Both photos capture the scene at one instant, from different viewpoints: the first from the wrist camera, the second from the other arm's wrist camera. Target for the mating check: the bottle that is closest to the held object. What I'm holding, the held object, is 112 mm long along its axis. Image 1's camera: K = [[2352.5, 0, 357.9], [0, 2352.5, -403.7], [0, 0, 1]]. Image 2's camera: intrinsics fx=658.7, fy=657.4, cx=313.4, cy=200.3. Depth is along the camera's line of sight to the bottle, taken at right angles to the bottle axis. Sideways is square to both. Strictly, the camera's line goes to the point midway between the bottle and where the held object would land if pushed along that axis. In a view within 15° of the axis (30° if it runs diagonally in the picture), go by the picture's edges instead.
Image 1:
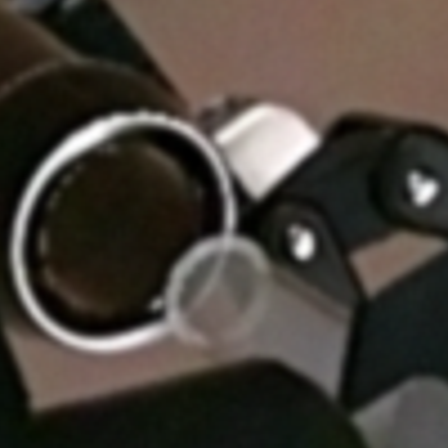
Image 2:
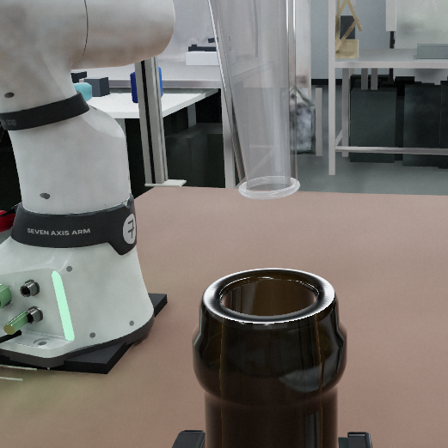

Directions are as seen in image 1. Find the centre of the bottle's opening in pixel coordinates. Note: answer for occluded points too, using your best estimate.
x=124, y=232

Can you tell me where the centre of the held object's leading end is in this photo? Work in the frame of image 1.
x=215, y=289

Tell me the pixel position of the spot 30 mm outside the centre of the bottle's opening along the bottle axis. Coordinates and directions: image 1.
x=243, y=316

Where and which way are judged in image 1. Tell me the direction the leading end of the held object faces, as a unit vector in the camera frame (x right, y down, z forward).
[-0.47, -0.12, 0.87]

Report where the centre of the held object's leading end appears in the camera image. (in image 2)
x=269, y=191

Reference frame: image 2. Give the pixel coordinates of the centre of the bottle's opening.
x=269, y=293

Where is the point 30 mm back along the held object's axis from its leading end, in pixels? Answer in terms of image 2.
x=255, y=37

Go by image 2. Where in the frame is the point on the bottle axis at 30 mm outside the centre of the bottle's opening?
x=264, y=153

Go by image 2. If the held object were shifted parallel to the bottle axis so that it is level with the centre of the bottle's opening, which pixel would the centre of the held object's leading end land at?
x=272, y=293

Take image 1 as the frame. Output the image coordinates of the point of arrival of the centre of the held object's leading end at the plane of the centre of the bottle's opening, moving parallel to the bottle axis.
x=130, y=228

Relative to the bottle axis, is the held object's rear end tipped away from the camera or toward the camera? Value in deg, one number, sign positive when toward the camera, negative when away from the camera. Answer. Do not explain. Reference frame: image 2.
2

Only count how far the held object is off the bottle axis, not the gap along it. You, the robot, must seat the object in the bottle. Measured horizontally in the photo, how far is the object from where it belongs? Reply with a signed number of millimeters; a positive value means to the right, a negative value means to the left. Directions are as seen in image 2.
+0.7 mm

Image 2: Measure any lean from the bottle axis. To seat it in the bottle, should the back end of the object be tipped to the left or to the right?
right

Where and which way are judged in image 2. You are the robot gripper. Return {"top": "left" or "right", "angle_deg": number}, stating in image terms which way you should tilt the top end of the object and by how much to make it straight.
{"top": "right", "angle_deg": 4}

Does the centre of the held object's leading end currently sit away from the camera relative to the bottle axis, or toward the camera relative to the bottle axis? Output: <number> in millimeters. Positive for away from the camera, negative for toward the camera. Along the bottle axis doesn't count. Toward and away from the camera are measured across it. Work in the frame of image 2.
-0.1

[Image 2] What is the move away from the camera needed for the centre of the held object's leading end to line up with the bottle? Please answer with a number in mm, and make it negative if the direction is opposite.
0.1
